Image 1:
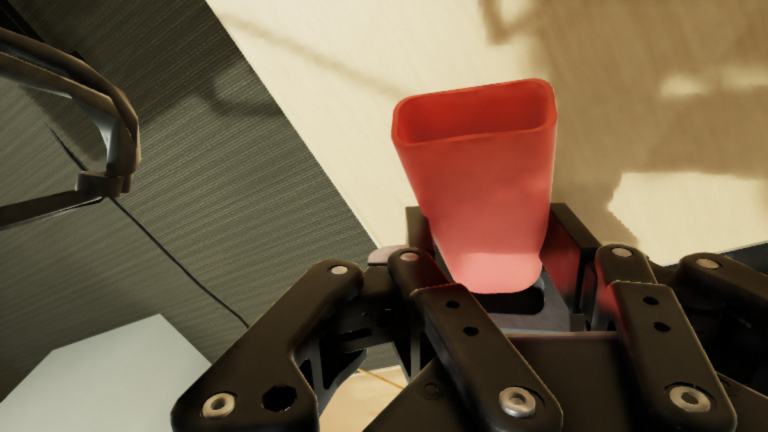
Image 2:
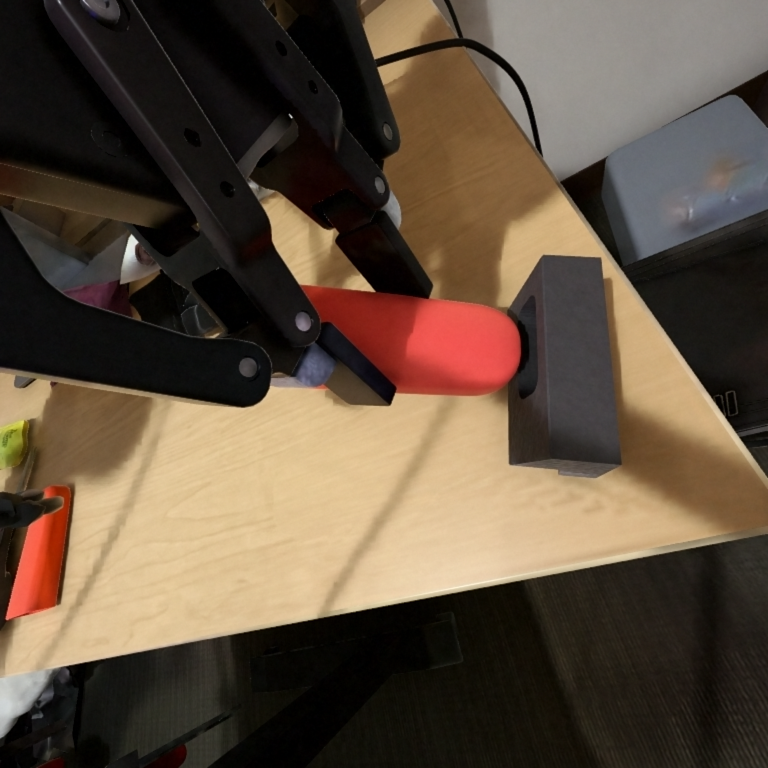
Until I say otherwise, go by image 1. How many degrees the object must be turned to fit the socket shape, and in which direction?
5° clockwise
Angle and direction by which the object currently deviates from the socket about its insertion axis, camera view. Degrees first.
5° counterclockwise
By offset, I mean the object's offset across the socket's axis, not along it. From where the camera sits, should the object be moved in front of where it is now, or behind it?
in front
